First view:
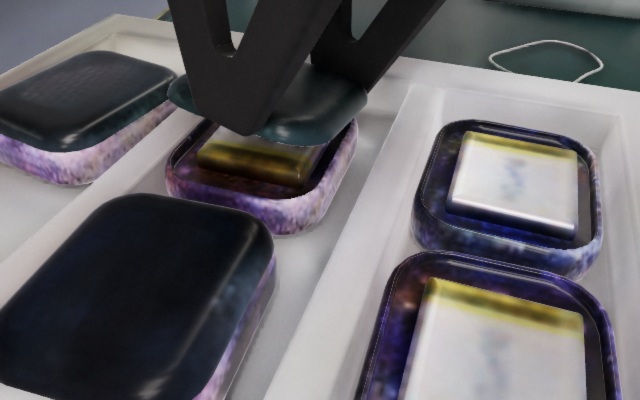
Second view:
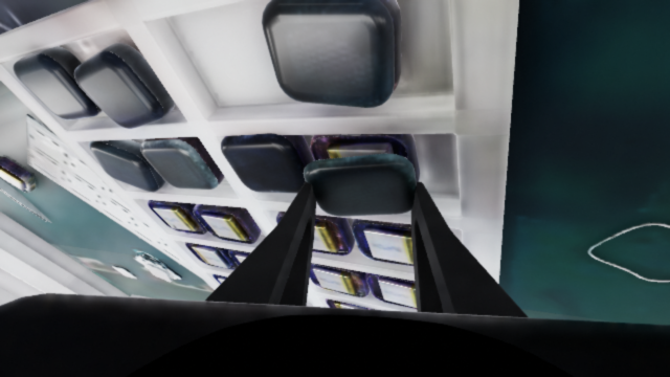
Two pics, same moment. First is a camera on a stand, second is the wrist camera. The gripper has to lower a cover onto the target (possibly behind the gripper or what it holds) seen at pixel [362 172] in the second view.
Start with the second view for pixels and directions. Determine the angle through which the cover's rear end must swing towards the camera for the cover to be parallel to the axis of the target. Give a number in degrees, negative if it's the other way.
+1
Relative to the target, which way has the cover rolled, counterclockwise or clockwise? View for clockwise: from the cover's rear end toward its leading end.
clockwise
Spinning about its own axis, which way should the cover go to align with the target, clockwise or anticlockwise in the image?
It should go anticlockwise.
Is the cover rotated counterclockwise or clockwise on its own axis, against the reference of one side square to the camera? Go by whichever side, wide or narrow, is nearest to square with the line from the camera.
counterclockwise
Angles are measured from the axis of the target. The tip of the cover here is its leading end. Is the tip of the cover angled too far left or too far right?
Too far left
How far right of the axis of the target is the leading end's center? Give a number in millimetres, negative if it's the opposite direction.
+2
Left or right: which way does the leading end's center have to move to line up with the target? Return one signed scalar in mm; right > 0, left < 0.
-2
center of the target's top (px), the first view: (270,130)
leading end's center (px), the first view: (275,96)
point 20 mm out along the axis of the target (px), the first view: (267,53)
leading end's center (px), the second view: (361,187)
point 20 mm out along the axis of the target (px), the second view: (348,205)
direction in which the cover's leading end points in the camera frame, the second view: [0.13, -0.79, 0.60]
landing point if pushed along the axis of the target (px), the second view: (367,173)
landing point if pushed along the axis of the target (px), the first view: (276,127)
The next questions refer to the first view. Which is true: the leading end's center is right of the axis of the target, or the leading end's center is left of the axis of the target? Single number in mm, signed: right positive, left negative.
+1
